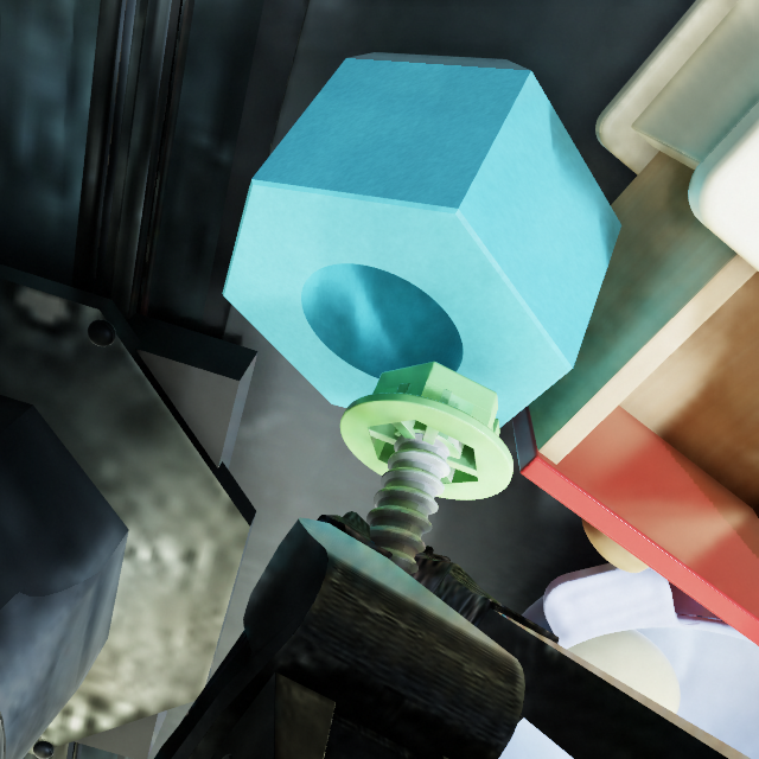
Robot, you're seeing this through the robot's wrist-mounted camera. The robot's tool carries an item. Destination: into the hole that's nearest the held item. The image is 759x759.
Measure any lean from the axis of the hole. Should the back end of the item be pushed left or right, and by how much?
Left, 4°
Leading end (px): (441, 401)
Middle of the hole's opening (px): (380, 329)
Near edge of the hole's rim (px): (400, 277)
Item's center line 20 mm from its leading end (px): (411, 486)
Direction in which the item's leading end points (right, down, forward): [0.33, -0.79, 0.53]
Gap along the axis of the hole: 11 mm
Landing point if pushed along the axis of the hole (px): (460, 360)
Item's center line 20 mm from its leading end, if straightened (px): (404, 483)
